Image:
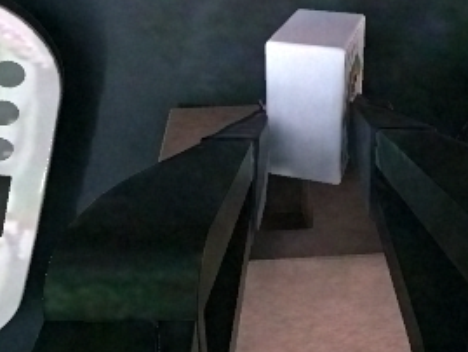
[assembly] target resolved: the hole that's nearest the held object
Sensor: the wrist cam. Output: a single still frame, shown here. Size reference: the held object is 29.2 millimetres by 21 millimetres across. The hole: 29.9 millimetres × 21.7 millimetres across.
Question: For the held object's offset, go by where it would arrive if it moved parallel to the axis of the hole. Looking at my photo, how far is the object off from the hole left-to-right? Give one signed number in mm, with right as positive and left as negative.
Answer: +12 mm
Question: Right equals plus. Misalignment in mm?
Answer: 12 mm
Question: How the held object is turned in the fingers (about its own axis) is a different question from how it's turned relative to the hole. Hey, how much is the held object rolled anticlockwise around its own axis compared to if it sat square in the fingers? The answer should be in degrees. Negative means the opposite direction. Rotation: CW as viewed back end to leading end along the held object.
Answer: -18
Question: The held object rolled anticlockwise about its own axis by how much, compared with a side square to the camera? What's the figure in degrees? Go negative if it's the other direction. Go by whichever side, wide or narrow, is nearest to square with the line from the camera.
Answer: -13
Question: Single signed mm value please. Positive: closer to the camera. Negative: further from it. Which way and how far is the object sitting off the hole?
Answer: -3
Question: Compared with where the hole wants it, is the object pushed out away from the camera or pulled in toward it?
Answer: Pushed out
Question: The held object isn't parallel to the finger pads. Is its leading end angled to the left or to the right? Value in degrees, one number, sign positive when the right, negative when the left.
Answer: 0
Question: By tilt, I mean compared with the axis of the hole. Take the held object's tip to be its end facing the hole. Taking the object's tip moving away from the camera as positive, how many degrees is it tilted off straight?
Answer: -3°
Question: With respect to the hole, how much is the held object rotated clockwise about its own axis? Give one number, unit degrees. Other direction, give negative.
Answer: 21
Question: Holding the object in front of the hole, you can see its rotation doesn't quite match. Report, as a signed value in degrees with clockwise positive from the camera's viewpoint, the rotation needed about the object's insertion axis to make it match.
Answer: -21 degrees
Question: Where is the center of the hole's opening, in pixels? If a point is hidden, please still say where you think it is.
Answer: [272, 193]
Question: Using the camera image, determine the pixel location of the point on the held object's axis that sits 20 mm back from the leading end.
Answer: [317, 86]
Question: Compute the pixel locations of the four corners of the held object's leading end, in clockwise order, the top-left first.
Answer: [296, 123], [359, 132], [339, 187], [266, 174]
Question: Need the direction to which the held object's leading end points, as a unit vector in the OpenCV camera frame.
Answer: [0.00, 0.93, 0.37]
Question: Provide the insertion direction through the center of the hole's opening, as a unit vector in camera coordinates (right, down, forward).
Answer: [0.01, 0.91, 0.42]
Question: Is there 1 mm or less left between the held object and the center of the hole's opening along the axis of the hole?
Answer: no
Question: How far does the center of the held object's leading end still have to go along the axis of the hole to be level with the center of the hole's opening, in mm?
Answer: 12 mm
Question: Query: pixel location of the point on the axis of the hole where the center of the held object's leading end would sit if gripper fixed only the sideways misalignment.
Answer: [271, 158]
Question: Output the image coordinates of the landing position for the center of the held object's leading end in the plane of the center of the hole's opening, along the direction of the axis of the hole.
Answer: [315, 187]
